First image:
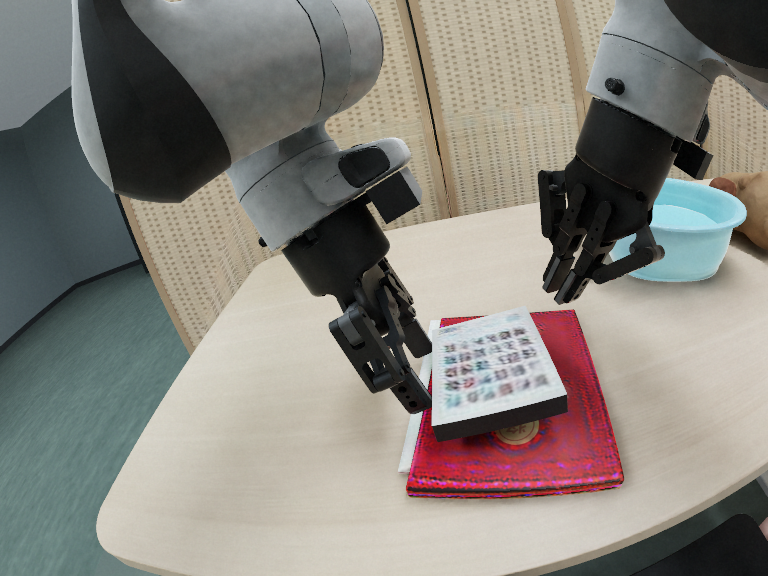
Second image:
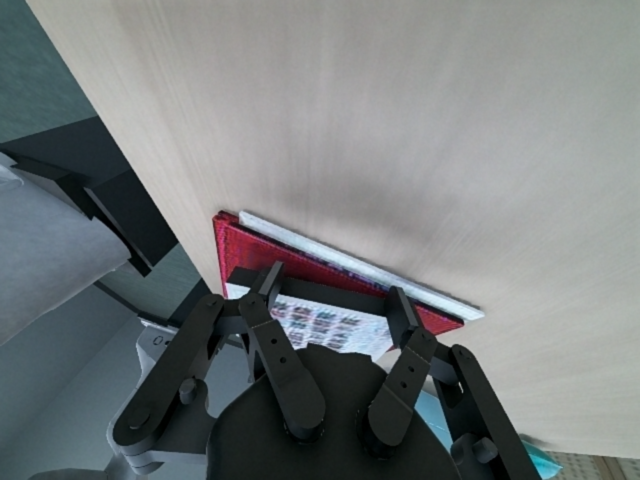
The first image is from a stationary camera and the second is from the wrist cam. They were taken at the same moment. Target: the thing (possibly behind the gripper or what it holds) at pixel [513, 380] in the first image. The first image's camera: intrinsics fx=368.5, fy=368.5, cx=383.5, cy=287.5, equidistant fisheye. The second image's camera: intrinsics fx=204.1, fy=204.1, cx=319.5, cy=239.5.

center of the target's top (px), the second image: (315, 308)
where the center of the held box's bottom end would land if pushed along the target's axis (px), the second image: (318, 300)
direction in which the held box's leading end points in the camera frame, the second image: [0.13, -0.65, 0.75]
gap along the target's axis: 0.015 m
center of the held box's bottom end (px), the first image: (492, 371)
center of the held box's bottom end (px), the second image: (313, 314)

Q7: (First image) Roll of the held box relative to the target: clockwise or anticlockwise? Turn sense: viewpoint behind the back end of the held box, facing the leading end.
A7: anticlockwise

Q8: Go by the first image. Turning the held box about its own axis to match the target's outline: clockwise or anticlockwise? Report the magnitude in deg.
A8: clockwise, 9°
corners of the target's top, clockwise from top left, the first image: (440, 317), (574, 306), (625, 481), (404, 490)
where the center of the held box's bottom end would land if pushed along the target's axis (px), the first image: (493, 384)
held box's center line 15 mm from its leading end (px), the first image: (489, 357)
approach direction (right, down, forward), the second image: [0.27, -0.69, 0.67]
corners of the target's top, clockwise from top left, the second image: (210, 217), (466, 326), (373, 358), (222, 296)

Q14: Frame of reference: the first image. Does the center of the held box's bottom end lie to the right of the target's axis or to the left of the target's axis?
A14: left

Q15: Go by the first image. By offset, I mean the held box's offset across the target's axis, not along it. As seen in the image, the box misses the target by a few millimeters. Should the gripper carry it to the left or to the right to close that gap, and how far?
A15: To the right, 18 mm

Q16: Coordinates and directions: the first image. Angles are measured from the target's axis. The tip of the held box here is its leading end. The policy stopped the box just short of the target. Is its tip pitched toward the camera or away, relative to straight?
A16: Its tip is pitched toward the camera.
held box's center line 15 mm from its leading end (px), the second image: (311, 329)
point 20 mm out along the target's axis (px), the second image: (309, 325)

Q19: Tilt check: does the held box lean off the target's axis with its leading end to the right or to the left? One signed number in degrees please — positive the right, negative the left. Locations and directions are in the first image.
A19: 7

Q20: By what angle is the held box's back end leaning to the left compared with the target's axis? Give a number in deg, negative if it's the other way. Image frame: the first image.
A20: 7
